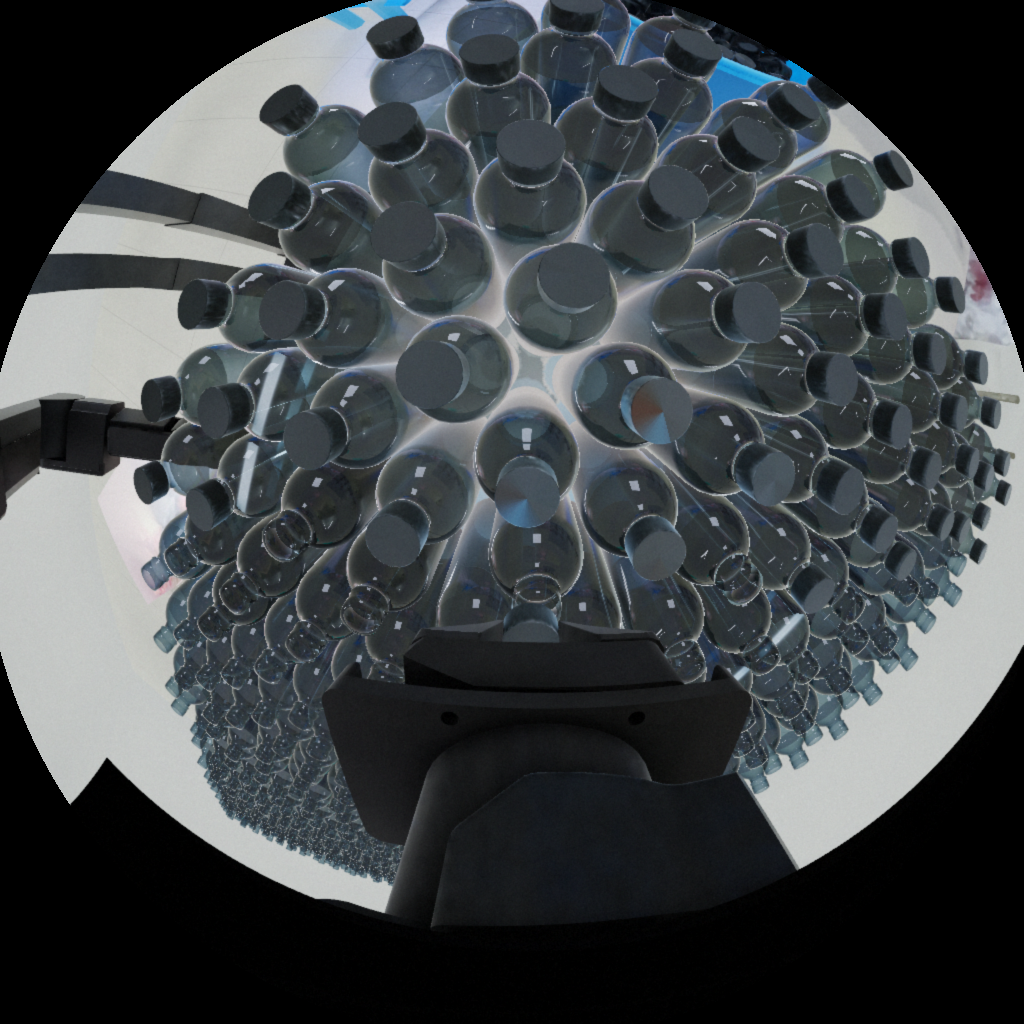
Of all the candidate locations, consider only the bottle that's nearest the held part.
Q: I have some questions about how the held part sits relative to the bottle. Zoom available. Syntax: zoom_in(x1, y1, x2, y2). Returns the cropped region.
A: zoom_in(470, 570, 580, 680)
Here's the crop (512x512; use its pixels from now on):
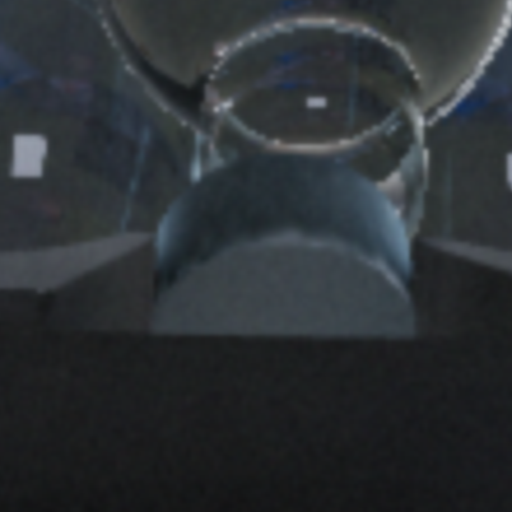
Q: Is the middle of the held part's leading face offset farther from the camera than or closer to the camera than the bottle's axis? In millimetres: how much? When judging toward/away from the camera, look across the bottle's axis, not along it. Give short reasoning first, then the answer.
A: Leading end at [281, 259], bottle at [316, 203]
Gap along the axis ≈ 4.9 mm
Pushed straight on, it lands at [281, 231]
Its miss has a component of 26.9 px farther from the camera
Scale that way ≈ 6.77 px/mm
Offset = 26.9 / 6.77 = 4.0 mm
So: Farther, 4.0 mm
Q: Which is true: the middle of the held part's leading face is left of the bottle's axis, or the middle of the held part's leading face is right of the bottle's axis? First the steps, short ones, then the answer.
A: Leading end at [281, 259], bottle at [316, 203]
Gap along the axis ≈ 4.9 mm
Pushed straight on, it lands at [281, 231]
Its miss has a component of 35.4 px left
Scale that way ≈ 8.97 px/mm
Offset = 35.4 / 8.97 = 3.9 mm
So: Left
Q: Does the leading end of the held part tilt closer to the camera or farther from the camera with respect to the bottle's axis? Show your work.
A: Leading end at [281, 259]
10 mm back along its center line: [282, 313]
If it were straight, that would be at [281, 321]
The difference has a component of 8.0 px closer to the camera
At about 6.78 px/mm, that's 8.0 / 6.78 = 1.2 mm
Its rear end leans asin(1.2 / 10) = 7° that way, so its leading end points farther from the camera
So: Farther
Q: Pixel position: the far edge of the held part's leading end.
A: [283, 358]
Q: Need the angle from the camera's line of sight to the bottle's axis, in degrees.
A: 40°
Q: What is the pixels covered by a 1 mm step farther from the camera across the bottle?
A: 6.9
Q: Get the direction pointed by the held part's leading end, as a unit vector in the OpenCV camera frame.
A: [0.03, -0.29, 0.96]
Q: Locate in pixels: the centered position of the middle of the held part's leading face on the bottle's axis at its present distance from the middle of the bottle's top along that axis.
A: [316, 231]
